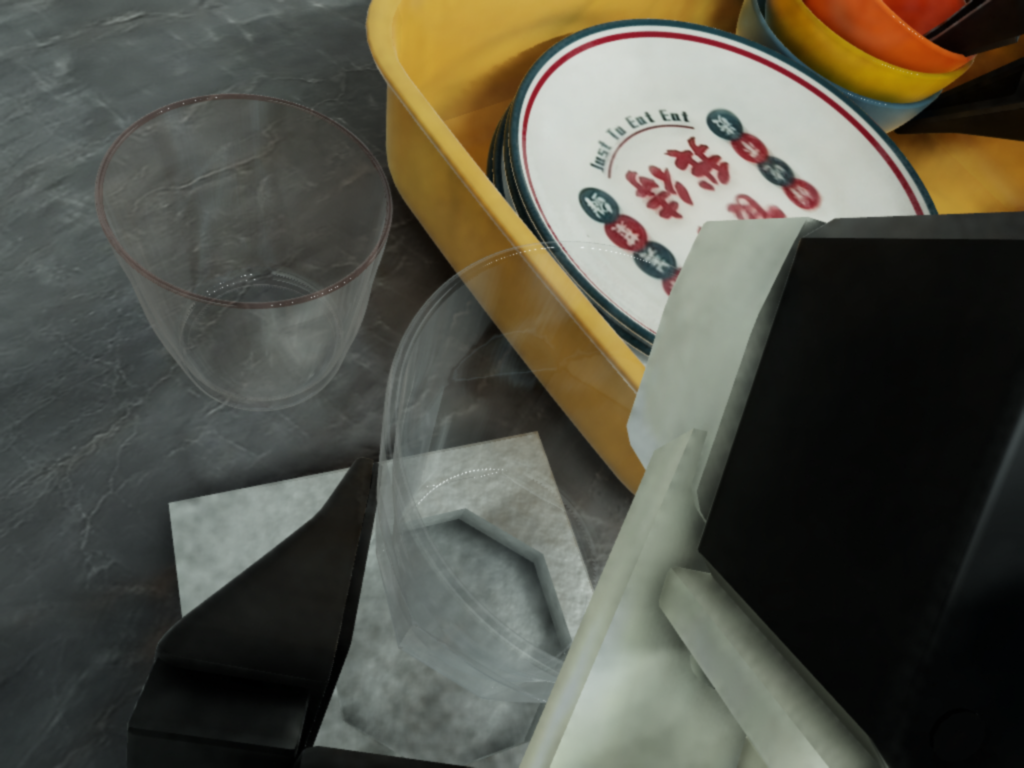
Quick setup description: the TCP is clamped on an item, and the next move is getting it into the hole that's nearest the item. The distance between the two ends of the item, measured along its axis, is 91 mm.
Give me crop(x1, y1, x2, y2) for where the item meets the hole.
crop(180, 278, 670, 768)
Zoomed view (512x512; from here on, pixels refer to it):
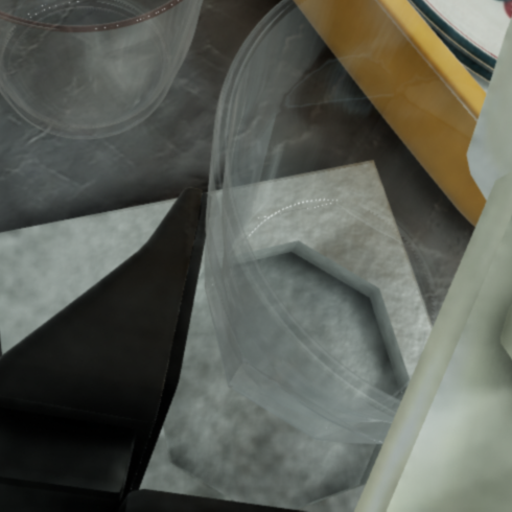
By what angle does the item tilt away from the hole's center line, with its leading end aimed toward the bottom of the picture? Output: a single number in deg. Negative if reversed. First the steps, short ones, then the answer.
Leading end at [323, 309]
50 mm back along its center line: [388, 246]
If it were straight, that would be at [380, 249]
The difference has a component of 4.1 px toward the top of the picture
At about 4.67 px/mm, that's 4.1 / 4.67 = 0.9 mm
Its rear end leans asin(0.9 / 50) = 1° that way, so its leading end points toward the bottom of the picture
Final answer: +1
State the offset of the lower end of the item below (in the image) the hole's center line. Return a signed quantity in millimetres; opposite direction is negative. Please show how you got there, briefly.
Leading end at [323, 309], hole at [284, 367]
Gap along the axis ≈ 10.4 mm
Pushed straight in, it lands at [315, 319]
Its miss has a component of 50.0 px toward the top of the picture
Scale that way ≈ 3.82 px/mm
Offset = 50.0 / 3.82 = 13.1 mm
Final answer: -13.1
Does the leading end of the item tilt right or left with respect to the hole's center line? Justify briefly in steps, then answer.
Leading end at [323, 309]
50 mm back along its center line: [388, 246]
If it were straight, that would be at [380, 249]
The difference has a component of 8.0 px right
At about 4.65 px/mm, that's 8.0 / 4.65 = 1.7 mm
Its rear end leans asin(1.7 / 50) = 2° that way, so its leading end points left
Final answer: left
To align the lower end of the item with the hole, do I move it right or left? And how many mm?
left, 8.0 mm
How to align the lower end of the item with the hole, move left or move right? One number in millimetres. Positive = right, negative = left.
-8.0
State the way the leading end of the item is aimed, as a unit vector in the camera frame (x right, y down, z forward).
[-0.29, 0.49, 0.82]
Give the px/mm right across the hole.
3.7
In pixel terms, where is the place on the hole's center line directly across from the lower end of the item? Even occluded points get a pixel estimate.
[292, 360]
